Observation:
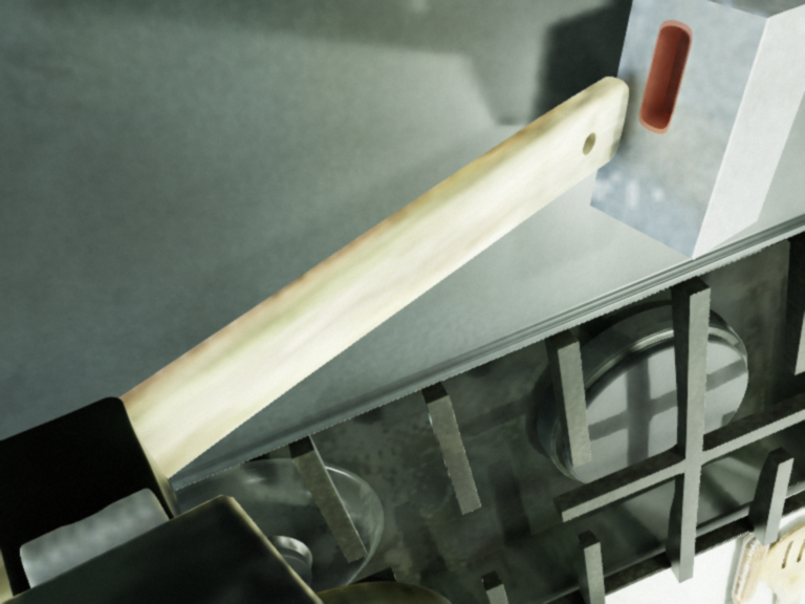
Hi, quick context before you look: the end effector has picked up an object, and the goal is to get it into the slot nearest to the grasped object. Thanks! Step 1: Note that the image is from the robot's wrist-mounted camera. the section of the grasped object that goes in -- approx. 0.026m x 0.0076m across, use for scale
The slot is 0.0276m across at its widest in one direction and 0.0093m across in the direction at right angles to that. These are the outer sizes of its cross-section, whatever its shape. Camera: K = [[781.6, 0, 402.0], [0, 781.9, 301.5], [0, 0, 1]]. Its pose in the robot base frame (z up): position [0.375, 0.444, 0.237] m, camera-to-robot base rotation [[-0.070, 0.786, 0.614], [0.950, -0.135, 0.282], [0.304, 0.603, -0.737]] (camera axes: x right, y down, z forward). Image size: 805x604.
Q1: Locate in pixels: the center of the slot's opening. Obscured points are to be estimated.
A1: [664, 78]
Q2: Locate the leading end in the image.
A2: [615, 114]
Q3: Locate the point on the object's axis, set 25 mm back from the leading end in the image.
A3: [569, 147]
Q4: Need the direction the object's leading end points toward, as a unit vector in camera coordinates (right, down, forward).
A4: [0.64, -0.49, 0.58]
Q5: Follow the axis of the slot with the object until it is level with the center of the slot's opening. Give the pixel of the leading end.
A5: [619, 112]
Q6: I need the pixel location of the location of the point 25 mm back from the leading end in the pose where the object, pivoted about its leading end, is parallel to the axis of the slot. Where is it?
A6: [557, 138]
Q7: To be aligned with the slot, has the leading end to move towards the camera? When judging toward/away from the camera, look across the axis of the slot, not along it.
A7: yes
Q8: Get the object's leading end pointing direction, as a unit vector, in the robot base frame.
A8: [-0.07, 0.84, -0.53]
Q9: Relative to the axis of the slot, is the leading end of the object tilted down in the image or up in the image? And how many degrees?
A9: 8 degrees up
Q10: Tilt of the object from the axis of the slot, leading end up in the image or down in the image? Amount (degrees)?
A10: 8 degrees up
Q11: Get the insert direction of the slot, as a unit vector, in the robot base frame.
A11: [-0.03, 0.92, -0.38]
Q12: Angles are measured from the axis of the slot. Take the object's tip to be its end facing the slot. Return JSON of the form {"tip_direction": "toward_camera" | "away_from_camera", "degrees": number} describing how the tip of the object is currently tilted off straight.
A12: {"tip_direction": "away_from_camera", "degrees": 6}
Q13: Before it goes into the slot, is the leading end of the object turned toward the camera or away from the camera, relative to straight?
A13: away
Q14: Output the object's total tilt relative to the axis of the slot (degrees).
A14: 10
